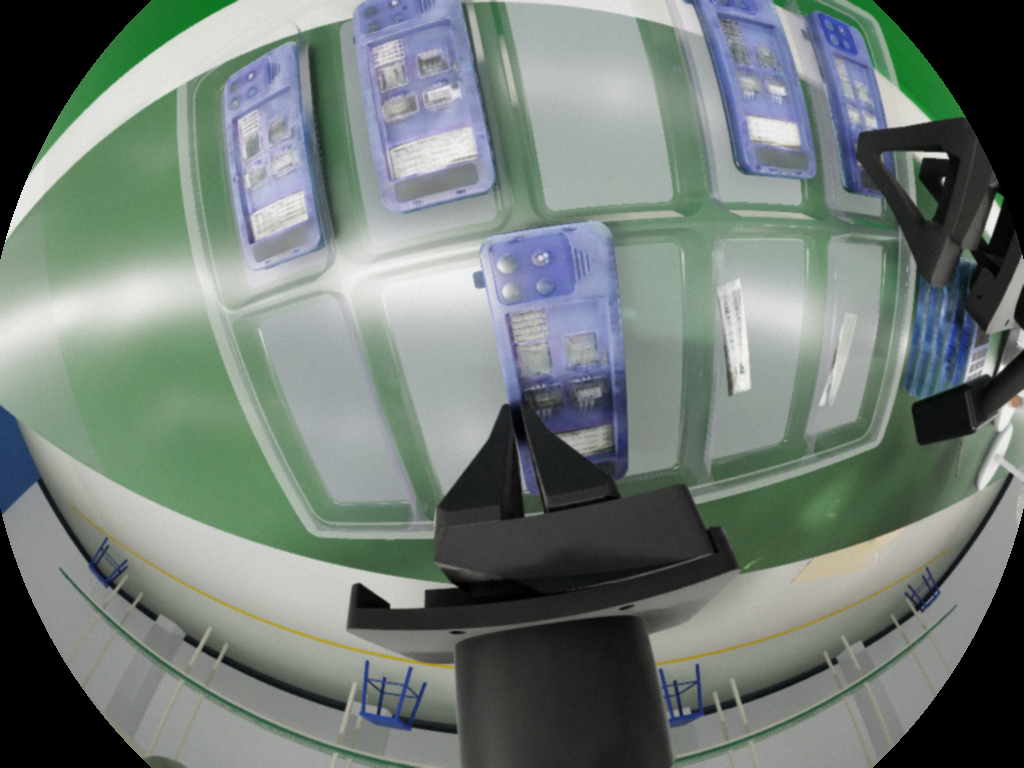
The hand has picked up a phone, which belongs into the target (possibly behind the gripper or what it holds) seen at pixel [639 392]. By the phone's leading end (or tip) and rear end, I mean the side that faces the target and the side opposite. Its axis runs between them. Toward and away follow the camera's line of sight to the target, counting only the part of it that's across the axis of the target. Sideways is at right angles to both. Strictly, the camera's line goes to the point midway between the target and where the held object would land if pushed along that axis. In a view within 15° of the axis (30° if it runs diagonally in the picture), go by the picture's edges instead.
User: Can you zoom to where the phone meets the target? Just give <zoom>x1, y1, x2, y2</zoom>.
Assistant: <zoom>140, 0, 760, 620</zoom>
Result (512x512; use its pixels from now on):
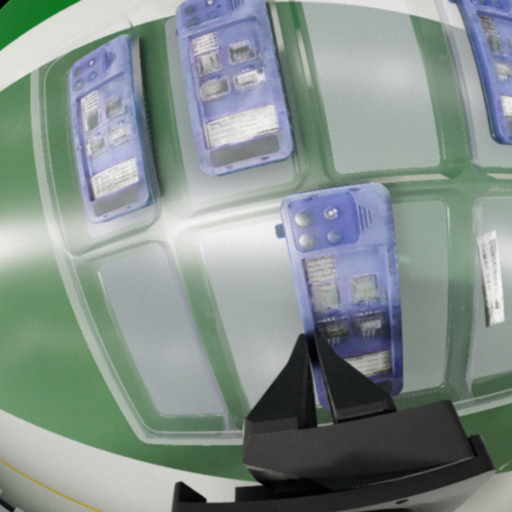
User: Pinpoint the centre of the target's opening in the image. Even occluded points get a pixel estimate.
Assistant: [412, 324]
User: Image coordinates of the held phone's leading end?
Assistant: [344, 303]
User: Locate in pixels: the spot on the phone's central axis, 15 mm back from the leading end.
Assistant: [348, 313]
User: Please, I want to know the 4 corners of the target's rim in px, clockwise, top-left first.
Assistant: [326, 199], [470, 187], [460, 407], [356, 426]
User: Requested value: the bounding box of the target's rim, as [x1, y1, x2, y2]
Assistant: [326, 187, 470, 426]
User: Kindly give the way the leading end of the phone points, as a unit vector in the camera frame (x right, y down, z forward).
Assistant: [-0.03, -0.40, 0.92]
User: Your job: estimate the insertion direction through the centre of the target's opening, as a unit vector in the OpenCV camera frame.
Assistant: [0.03, -0.41, 0.91]
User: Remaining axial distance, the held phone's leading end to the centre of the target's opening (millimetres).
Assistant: 2.1 mm
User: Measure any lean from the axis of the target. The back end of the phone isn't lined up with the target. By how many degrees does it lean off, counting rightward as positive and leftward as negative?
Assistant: +3°
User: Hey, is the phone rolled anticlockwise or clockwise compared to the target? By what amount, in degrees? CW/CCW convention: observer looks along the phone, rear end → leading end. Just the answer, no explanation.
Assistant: Anticlockwise, 1°
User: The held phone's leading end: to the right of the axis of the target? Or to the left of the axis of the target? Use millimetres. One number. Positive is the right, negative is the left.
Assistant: -31.0
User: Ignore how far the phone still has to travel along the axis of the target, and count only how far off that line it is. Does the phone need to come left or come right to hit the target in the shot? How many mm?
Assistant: Right, 31.0 mm
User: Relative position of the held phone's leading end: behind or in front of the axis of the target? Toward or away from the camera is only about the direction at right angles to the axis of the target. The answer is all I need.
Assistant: In front
